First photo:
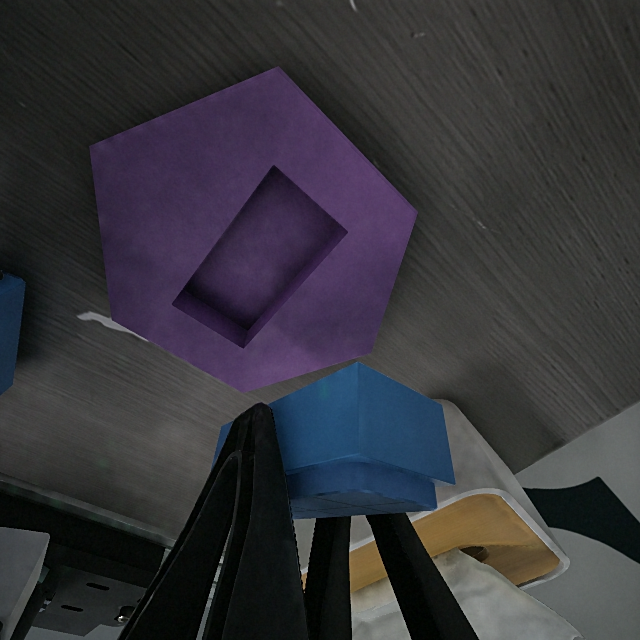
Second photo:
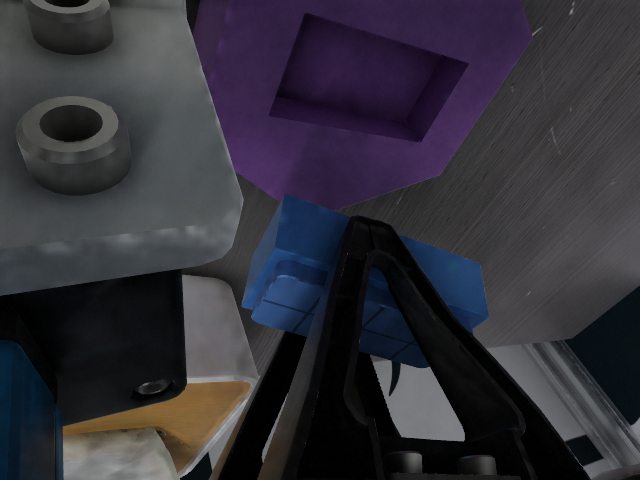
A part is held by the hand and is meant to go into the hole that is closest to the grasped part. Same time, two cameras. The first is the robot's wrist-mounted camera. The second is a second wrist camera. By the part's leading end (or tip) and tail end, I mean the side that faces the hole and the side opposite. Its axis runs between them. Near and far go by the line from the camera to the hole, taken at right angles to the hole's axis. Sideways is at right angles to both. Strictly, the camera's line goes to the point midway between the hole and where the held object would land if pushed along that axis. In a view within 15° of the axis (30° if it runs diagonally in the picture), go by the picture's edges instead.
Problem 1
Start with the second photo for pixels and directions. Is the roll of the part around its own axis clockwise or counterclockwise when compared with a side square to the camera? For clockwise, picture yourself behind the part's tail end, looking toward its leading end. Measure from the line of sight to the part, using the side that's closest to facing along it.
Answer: clockwise
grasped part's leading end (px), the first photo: (318, 416)
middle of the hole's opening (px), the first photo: (256, 269)
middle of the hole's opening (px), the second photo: (372, 88)
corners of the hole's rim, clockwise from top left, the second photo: (305, 12), (469, 63), (420, 142), (268, 116)
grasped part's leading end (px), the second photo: (363, 259)
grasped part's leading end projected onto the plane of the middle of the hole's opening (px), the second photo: (314, 166)
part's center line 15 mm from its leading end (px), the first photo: (314, 470)
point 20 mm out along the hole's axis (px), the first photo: (249, 292)
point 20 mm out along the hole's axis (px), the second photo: (398, 121)
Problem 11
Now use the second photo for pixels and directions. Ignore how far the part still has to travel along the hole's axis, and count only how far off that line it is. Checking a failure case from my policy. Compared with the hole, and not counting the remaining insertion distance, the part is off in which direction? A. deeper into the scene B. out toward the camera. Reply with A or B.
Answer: A
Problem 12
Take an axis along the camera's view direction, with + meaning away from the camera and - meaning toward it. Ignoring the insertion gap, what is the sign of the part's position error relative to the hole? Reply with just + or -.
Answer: +
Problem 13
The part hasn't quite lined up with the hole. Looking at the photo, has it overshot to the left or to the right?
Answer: It has overshot to the left.
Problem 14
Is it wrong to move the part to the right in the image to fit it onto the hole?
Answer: No
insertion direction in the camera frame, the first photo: [-0.06, -0.50, 0.87]
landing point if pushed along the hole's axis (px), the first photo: (311, 332)
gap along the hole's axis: 47 mm
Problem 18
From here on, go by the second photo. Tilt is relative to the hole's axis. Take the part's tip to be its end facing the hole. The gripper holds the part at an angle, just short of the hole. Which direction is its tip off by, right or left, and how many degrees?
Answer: Right, 22 degrees
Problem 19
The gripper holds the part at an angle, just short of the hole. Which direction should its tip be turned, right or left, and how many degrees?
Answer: Left, 22 degrees
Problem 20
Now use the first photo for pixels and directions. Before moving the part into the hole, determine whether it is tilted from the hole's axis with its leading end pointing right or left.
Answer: right
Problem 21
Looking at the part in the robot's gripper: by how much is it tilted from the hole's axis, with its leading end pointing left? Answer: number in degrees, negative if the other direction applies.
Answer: -4
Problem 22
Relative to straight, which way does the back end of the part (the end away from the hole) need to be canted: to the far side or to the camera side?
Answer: Camera side
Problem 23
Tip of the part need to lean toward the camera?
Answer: No
